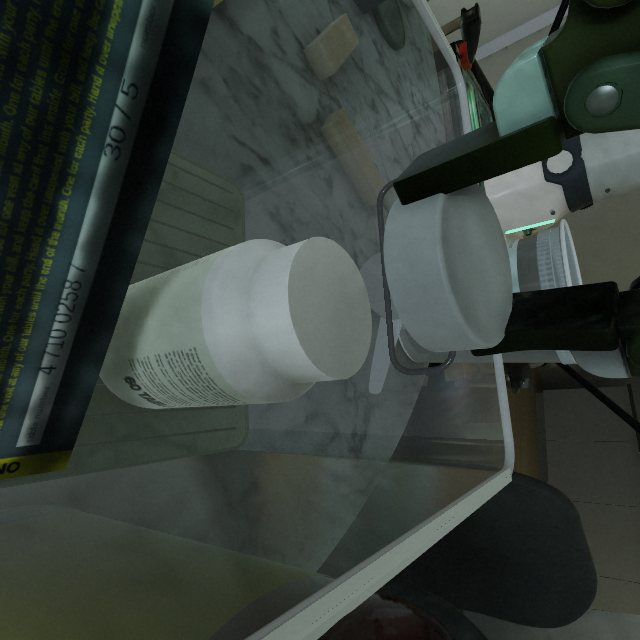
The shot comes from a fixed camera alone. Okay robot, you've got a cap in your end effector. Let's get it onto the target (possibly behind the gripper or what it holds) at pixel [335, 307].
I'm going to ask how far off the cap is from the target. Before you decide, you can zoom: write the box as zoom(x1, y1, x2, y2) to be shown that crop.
zoom(200, 140, 480, 420)
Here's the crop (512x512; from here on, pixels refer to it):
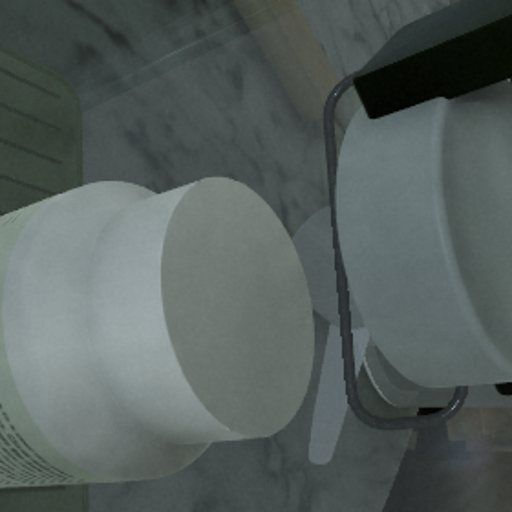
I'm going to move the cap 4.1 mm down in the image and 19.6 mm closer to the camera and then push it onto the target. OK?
Not yet. Swing the cap's back end 6.9 deg farther from the camera, pivoting on its leading end. Then make that move, and slide it straight on.
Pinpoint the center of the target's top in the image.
[248, 305]
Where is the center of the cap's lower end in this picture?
[418, 241]
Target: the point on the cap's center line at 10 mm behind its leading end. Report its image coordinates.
[479, 227]
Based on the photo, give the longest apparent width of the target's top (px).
268 px
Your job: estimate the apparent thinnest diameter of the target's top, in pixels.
146 px
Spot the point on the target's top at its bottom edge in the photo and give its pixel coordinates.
[276, 434]
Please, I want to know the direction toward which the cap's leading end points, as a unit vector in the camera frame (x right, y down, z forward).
[-0.73, 0.13, 0.67]
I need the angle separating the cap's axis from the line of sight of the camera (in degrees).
63.5 deg
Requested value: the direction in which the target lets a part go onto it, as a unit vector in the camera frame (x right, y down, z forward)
[-0.80, 0.15, 0.58]
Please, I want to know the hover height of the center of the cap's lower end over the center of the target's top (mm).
21.5 mm
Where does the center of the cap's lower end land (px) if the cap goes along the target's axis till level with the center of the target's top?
[302, 268]
